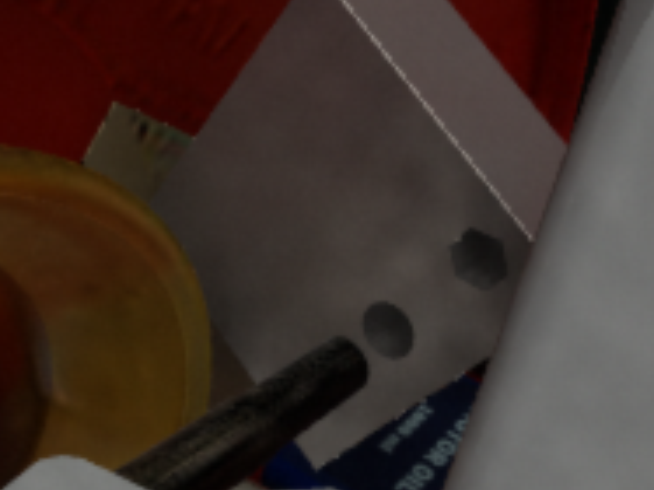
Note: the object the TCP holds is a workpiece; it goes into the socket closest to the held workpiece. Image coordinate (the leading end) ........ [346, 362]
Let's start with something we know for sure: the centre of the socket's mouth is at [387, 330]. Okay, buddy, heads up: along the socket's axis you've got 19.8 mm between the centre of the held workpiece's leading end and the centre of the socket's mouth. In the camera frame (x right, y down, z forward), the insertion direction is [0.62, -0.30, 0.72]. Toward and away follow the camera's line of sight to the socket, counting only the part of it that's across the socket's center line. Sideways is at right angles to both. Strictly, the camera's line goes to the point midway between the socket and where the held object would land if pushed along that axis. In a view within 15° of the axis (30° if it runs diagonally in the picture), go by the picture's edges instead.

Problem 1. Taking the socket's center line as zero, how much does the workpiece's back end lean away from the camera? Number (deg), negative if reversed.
1
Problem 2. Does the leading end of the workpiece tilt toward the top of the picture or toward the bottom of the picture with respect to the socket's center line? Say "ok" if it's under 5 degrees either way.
ok
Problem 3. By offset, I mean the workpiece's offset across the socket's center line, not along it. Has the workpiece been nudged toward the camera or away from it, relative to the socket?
Toward it
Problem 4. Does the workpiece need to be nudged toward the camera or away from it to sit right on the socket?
Away from it
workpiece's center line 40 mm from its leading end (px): [198, 465]
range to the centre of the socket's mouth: 17.6 cm
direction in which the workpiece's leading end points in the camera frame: [0.63, -0.32, 0.71]
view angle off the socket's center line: 41 degrees
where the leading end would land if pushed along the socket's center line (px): [401, 325]
